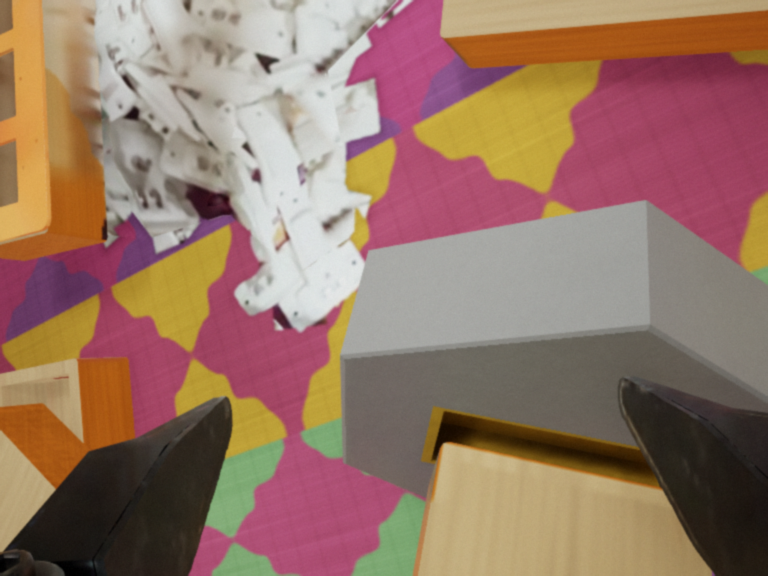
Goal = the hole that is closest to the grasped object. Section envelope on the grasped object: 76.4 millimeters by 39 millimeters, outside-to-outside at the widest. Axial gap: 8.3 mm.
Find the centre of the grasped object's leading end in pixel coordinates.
[556, 487]
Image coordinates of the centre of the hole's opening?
[558, 462]
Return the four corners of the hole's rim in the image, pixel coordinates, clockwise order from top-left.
[443, 410], [711, 464], [659, 508], [430, 461]
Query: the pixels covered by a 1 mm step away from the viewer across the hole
1.3
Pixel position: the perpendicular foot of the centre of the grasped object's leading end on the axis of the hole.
[556, 487]
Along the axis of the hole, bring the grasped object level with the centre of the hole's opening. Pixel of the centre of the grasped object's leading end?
[558, 461]
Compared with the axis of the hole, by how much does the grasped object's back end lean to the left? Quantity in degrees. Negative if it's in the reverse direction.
+1
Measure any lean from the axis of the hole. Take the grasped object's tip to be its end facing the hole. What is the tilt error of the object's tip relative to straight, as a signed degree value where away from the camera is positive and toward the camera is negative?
-3°
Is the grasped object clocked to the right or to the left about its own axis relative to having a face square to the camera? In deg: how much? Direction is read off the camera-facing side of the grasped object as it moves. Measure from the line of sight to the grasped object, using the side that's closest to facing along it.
right, 12°
